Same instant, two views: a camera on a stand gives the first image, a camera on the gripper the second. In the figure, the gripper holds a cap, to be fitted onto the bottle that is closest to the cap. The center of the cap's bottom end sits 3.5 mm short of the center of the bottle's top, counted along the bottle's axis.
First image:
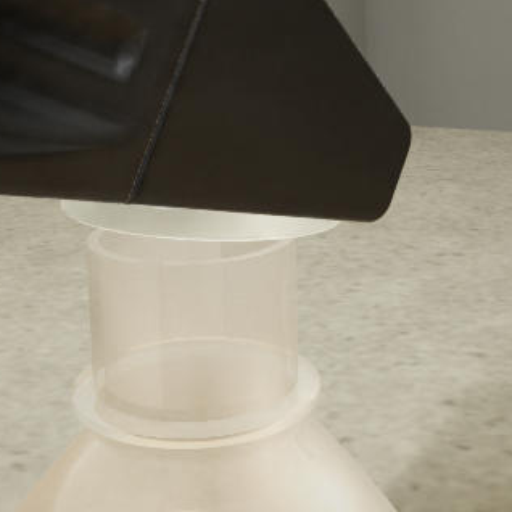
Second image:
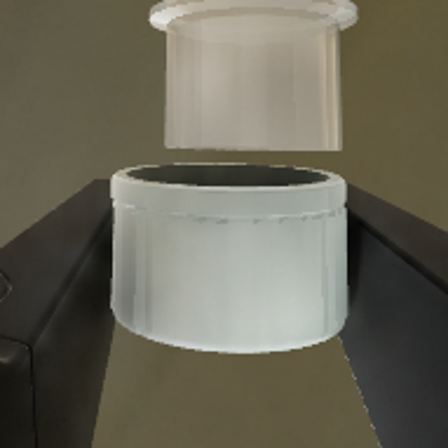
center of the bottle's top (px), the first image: [191, 234]
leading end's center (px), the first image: [203, 211]
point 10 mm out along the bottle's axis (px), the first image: [188, 151]
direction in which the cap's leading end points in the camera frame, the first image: [-0.05, 1.00, 0.07]
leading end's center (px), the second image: [226, 173]
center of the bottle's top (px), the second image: [251, 149]
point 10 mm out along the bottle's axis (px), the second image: [252, 221]
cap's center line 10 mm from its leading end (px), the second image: [226, 246]
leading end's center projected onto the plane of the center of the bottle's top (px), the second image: [226, 148]
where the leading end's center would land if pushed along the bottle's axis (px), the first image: [204, 241]
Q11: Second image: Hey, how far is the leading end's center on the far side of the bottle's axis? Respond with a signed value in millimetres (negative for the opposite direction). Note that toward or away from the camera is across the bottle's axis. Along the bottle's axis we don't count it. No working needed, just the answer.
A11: -0.6
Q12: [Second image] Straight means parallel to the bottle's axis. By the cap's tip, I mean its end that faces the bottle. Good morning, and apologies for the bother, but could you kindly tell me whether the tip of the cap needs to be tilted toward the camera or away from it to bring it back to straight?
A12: Away
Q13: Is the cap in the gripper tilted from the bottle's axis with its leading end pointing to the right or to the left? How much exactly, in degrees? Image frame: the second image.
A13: left, 0.3°
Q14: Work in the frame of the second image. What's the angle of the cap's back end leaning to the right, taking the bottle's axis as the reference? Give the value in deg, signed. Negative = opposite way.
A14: +0.3
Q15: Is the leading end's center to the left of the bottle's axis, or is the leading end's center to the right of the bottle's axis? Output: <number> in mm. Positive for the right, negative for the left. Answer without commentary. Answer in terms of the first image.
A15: +1.4
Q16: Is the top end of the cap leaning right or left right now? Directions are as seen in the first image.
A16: Right
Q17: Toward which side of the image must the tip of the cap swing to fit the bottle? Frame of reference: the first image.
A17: Right
